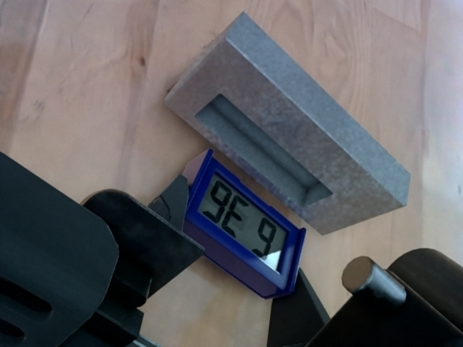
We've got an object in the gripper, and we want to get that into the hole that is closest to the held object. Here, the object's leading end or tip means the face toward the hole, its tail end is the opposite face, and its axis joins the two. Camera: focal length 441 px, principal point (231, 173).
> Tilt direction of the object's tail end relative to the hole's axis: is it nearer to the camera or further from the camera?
nearer
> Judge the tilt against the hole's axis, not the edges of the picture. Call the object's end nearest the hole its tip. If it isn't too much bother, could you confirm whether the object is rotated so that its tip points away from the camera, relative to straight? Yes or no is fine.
Yes
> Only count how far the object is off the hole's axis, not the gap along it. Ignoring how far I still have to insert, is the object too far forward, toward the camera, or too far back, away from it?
It's too far back.
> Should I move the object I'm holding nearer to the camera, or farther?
I should move it nearer.
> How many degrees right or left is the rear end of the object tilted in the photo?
3° right.
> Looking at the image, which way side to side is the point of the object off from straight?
Left
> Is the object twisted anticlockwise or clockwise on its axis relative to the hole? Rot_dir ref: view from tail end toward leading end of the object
clockwise
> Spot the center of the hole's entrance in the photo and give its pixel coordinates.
(264, 155)
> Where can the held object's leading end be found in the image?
(249, 196)
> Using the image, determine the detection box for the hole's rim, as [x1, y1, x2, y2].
[193, 92, 334, 208]
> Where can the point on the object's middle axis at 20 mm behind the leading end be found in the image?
(237, 231)
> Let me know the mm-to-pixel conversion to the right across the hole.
2.4
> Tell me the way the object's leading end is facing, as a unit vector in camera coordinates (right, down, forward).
[0.28, -0.71, 0.65]
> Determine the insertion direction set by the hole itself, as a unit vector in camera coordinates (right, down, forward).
[0.34, -0.70, 0.62]
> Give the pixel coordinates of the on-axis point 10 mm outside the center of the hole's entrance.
(257, 172)
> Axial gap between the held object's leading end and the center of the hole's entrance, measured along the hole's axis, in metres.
0.003 m
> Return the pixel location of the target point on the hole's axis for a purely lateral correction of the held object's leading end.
(262, 160)
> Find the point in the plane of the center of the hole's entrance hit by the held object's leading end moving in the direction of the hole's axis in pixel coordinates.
(251, 191)
